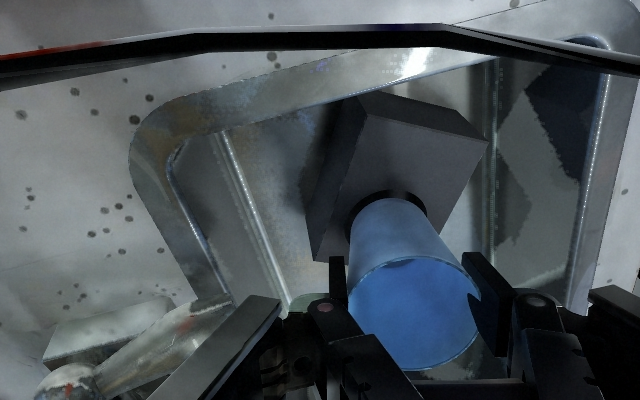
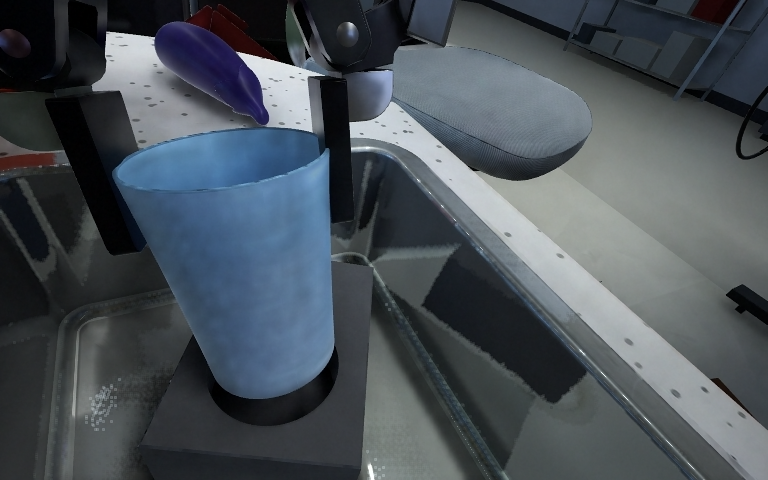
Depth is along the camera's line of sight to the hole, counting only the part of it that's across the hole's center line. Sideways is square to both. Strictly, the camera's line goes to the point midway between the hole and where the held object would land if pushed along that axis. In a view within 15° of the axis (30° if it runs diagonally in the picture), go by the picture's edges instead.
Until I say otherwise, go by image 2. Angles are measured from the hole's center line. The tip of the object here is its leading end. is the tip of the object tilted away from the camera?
no
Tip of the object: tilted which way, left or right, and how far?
10.2° to the right
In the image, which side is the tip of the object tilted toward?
Right
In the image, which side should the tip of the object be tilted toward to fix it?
Left
